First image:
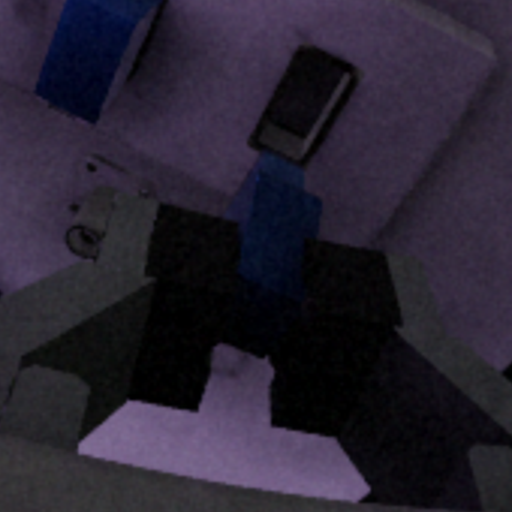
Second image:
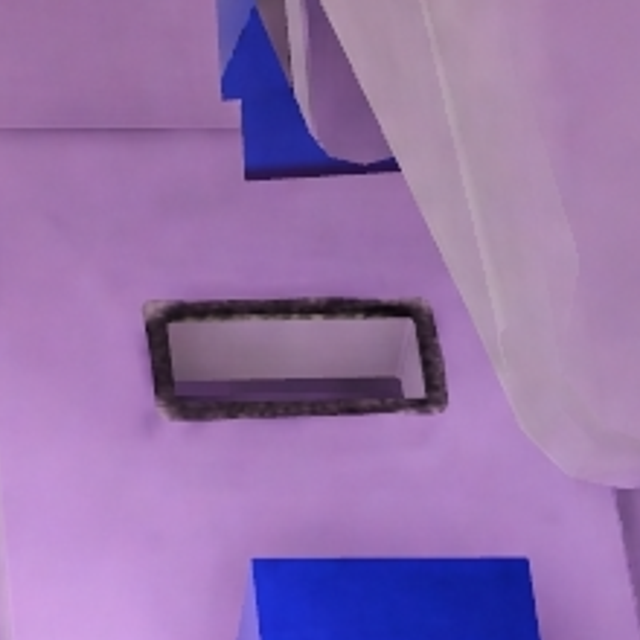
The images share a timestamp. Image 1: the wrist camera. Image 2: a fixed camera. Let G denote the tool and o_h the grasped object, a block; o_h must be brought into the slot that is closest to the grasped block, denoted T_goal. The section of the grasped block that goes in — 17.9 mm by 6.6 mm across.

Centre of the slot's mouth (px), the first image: (303, 110)
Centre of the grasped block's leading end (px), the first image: (253, 203)
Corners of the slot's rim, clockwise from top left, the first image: (306, 52), (353, 75), (299, 164), (256, 142)
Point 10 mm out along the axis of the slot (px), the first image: (295, 138)
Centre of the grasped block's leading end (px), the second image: (361, 147)
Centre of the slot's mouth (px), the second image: (296, 357)
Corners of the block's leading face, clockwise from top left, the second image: (241, 125), (475, 110), (482, 168), (245, 184)
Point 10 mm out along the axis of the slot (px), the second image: (311, 280)
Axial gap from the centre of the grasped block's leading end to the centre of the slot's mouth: 30.2 mm
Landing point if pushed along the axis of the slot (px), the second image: (314, 389)
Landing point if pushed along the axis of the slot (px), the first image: (283, 106)

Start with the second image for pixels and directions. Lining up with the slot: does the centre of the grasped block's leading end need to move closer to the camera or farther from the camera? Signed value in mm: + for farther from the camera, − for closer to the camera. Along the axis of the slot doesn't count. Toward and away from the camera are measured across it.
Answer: 3.0

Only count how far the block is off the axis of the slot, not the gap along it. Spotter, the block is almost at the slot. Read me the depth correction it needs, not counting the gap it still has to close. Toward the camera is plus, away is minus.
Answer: -3.0 mm

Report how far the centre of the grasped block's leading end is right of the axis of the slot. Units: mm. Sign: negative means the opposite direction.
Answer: 1.9

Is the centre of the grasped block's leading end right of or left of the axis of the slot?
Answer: Right

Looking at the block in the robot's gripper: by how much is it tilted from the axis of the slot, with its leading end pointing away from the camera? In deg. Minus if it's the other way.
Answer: -5

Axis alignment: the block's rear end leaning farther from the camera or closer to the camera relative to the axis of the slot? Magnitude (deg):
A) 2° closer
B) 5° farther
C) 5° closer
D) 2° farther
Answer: B

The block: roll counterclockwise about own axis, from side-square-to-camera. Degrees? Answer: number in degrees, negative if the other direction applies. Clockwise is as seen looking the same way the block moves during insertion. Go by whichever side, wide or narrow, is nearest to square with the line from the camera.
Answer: 2

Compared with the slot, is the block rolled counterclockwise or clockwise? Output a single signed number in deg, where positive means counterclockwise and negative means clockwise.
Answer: -3

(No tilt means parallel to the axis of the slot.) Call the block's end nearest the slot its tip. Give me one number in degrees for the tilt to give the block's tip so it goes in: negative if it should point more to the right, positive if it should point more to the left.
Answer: +10°

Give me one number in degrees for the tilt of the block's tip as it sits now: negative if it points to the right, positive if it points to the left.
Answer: -10°

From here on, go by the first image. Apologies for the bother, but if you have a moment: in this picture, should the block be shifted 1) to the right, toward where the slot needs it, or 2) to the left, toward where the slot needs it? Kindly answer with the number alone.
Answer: 1

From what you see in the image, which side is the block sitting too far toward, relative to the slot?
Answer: The left
